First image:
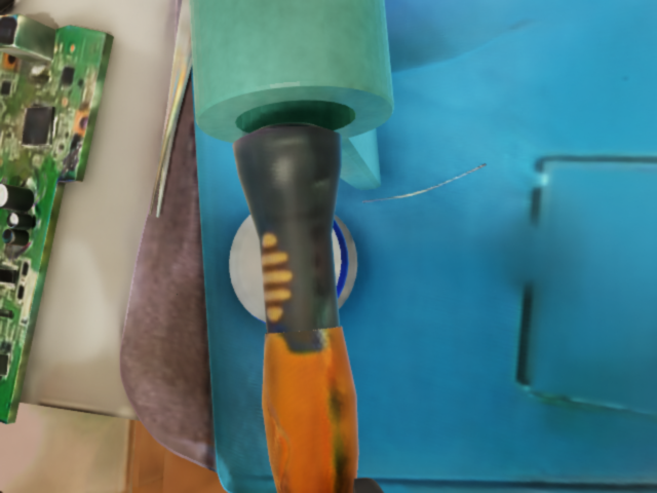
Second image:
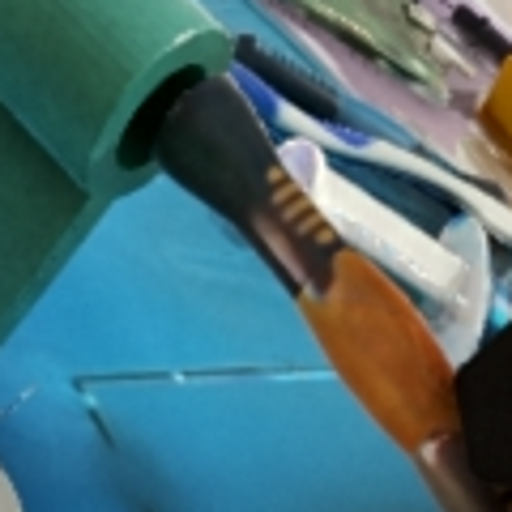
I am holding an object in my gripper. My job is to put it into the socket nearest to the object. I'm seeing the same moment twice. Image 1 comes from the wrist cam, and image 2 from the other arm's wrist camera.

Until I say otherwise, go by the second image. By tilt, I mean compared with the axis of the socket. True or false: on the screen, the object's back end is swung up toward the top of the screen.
False
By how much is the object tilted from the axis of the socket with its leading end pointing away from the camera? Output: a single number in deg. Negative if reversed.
-1
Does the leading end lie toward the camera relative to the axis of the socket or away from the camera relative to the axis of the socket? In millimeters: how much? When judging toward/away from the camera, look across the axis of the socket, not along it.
Toward, 1.6 mm
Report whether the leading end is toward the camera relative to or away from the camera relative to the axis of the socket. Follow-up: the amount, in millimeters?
Toward, 1.6 mm
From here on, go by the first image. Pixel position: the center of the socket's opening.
(296, 120)
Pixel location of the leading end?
(286, 130)
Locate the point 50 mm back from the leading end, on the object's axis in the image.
(312, 431)
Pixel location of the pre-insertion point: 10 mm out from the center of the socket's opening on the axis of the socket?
(300, 176)
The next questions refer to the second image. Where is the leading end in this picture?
(184, 111)
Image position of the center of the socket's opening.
(162, 118)
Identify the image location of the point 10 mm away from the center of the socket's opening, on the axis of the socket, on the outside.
(204, 163)
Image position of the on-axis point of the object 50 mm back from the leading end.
(394, 367)
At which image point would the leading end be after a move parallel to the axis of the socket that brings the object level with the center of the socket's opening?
(172, 99)
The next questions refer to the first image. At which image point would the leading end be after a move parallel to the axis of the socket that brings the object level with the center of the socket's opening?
(285, 115)
